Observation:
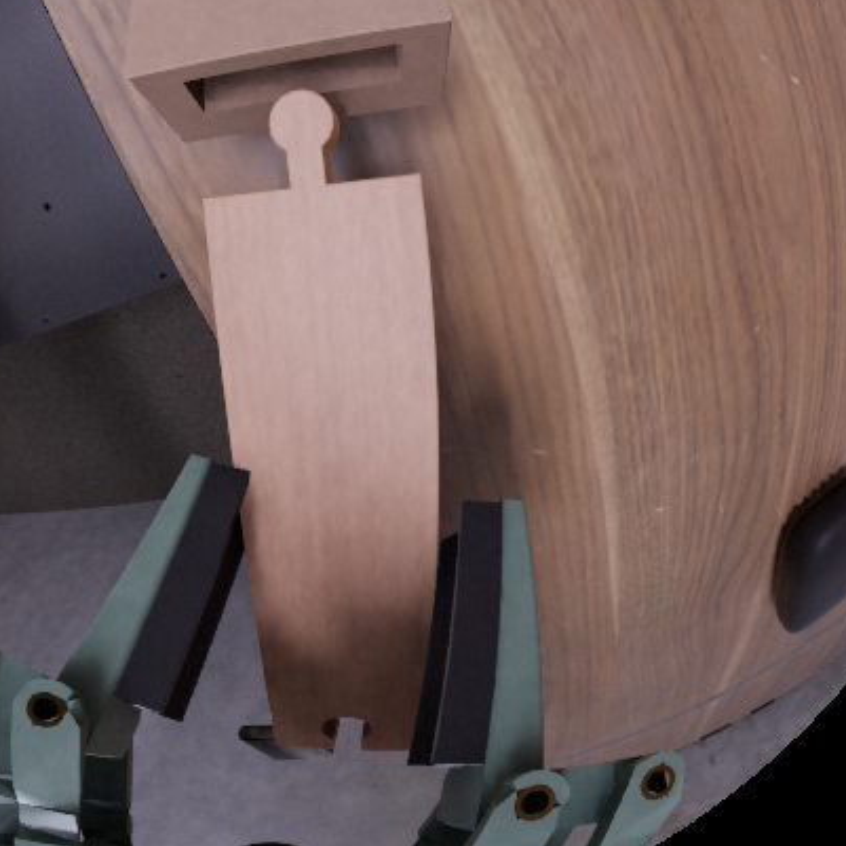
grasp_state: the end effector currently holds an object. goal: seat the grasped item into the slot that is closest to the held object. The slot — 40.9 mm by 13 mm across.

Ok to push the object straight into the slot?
No. Swing the object's tail end 18.2 degrees to the near side, pivoting on its leading end. Twist it 2.3 degrees clockwise, as seen from its tail end. Move the object 0.9 mm left and 1.3 mm to the far side. Then guide it straight in.
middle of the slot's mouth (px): (295, 80)
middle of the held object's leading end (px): (302, 95)
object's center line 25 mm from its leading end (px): (317, 231)
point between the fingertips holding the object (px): (352, 509)
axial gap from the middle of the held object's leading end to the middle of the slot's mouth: 4.3 mm
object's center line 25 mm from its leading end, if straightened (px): (315, 225)
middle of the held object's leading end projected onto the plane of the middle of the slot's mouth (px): (300, 75)
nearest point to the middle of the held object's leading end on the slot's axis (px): (297, 99)
